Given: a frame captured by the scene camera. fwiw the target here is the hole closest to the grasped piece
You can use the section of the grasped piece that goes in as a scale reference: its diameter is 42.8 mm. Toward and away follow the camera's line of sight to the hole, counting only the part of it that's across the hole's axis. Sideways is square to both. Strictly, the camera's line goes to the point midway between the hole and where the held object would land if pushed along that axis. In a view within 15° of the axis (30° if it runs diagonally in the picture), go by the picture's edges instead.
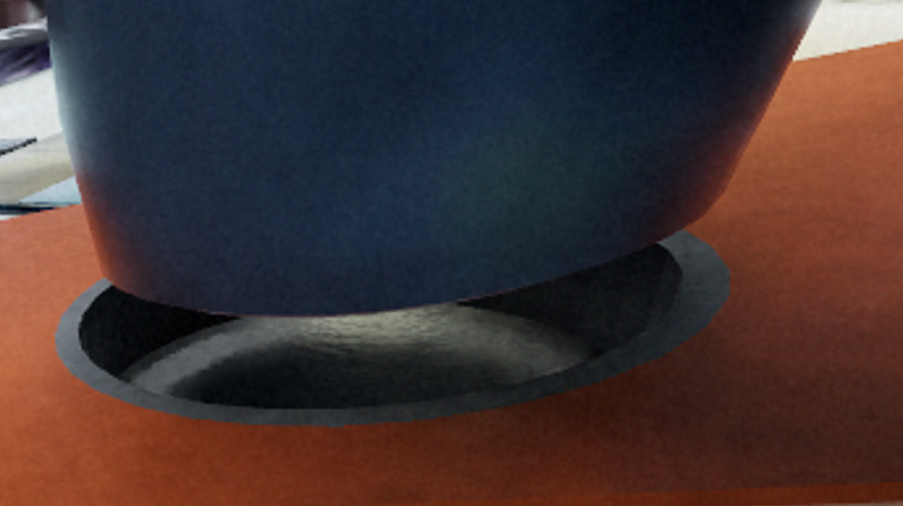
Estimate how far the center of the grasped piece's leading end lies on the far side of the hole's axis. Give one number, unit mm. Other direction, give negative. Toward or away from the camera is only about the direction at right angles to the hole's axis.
-1.8
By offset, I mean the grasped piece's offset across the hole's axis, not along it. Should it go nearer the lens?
No
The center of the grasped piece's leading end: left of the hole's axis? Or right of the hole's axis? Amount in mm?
1.5 mm right
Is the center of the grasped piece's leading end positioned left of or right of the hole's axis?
Right
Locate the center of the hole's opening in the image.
[331, 287]
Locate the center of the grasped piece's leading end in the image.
[355, 230]
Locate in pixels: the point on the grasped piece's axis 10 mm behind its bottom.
[365, 90]
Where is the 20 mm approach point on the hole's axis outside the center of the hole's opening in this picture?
[346, 16]
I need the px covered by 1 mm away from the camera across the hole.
4.3
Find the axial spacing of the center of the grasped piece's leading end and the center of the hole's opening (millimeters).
5.2
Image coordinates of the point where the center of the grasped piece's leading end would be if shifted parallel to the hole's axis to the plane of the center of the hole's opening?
[351, 293]
